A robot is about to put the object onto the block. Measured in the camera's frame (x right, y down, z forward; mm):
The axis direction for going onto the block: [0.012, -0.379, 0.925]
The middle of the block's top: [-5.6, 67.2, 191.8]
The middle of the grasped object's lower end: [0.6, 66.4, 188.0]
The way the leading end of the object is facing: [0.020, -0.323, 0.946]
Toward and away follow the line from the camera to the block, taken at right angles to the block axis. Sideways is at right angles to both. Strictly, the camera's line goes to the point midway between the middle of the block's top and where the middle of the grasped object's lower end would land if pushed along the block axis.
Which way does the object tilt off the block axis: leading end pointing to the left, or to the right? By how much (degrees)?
Right, 0.6°
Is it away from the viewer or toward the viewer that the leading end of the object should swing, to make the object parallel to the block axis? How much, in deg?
Toward, 3.4°
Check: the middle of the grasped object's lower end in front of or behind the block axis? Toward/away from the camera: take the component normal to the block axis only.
In front
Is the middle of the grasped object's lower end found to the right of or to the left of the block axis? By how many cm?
Right, 0.62 cm
